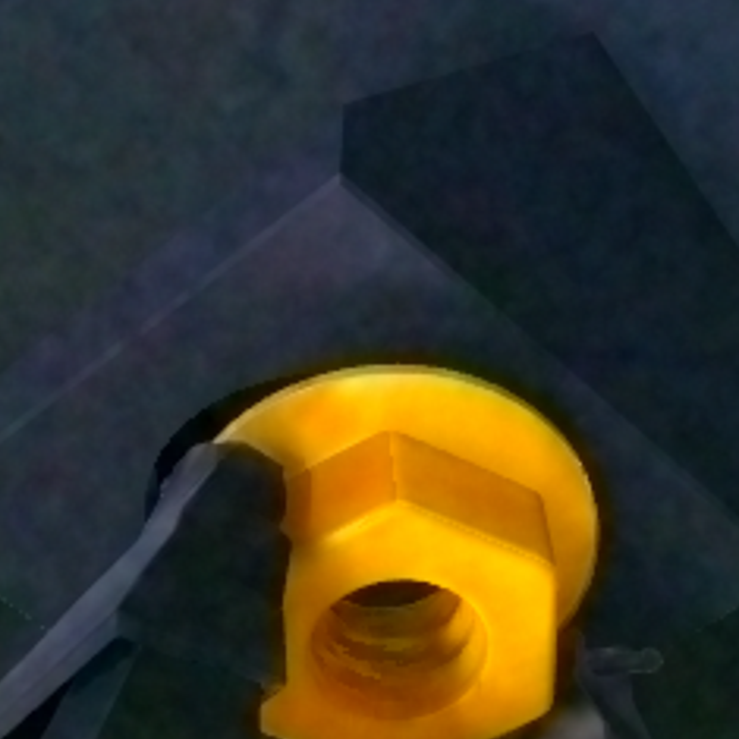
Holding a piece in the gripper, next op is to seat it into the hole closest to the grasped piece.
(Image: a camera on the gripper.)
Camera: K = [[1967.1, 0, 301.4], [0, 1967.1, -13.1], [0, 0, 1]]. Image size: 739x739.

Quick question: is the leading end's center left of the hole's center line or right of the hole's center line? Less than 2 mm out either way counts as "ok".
Right

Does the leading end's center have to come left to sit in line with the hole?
Yes

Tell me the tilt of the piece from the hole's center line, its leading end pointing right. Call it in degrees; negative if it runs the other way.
-5

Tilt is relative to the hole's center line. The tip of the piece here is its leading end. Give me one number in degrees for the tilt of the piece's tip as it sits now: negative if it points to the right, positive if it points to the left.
+5°

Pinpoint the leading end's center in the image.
(385, 541)

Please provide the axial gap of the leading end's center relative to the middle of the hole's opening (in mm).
17.1

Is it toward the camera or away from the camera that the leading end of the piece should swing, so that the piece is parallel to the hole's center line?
Toward

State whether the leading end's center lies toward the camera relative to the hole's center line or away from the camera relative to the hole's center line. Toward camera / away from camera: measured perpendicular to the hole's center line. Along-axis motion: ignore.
Toward

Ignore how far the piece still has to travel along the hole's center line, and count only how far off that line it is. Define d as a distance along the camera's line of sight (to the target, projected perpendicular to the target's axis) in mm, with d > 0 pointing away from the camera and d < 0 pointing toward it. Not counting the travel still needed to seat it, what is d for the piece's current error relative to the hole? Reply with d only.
-15.6

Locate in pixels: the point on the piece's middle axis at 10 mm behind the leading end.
(395, 627)

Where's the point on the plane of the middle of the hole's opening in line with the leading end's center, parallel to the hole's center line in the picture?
(388, 396)

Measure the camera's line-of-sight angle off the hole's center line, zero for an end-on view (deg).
46

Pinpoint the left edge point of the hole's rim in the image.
(144, 513)

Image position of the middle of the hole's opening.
(339, 522)

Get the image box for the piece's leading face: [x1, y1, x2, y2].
[173, 364, 595, 702]

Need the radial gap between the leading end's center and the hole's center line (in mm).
16.2
